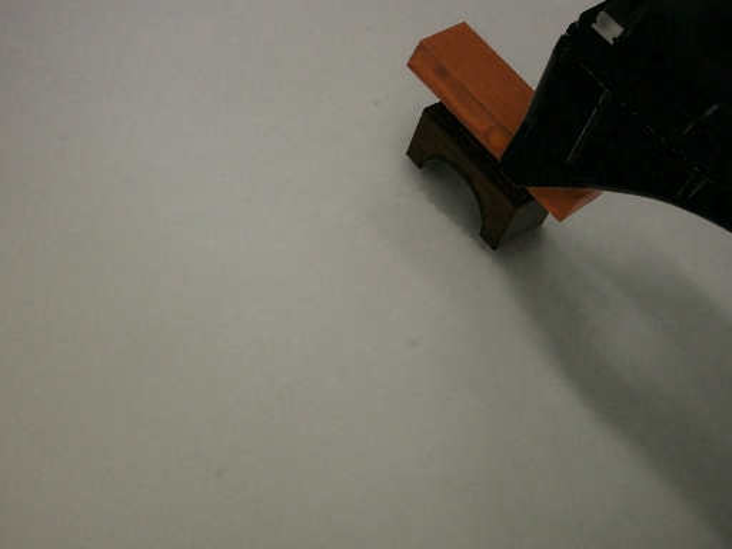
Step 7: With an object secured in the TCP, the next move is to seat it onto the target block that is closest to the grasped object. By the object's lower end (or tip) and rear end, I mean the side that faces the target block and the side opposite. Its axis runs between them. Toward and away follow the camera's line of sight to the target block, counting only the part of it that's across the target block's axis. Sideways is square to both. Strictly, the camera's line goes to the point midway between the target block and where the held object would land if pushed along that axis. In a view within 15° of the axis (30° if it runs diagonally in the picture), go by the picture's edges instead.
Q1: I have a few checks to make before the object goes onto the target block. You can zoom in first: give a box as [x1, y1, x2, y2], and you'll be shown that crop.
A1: [320, 0, 610, 290]
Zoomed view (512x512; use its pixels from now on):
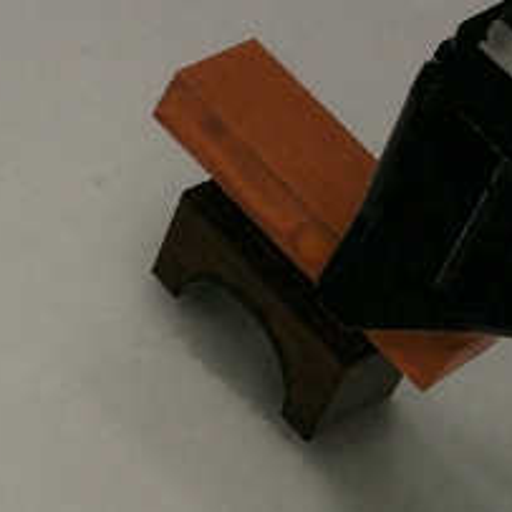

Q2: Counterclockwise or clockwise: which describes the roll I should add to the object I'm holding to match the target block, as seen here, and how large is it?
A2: Clockwise, 6.1°.

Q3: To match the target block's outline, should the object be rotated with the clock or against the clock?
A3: with

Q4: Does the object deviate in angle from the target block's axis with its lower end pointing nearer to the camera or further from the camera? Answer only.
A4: nearer

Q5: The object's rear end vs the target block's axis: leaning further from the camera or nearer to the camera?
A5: further

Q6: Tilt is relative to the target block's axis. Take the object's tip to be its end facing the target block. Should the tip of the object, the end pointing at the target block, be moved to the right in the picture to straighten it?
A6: Yes

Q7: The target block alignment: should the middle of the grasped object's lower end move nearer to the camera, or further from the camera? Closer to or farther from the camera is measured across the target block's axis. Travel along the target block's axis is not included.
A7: further

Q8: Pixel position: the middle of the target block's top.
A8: [308, 254]

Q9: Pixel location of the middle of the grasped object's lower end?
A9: [320, 231]

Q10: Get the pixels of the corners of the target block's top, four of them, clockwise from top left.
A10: [179, 189], [272, 148], [438, 320], [347, 369]

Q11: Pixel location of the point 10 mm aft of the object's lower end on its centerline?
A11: [341, 201]

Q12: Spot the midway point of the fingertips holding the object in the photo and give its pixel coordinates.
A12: [413, 308]

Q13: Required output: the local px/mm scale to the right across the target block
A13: 4.3

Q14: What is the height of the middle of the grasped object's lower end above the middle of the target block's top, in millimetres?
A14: 12.1

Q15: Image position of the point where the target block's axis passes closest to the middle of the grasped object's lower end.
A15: [325, 219]

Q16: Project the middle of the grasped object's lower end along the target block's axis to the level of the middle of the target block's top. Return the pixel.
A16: [303, 266]
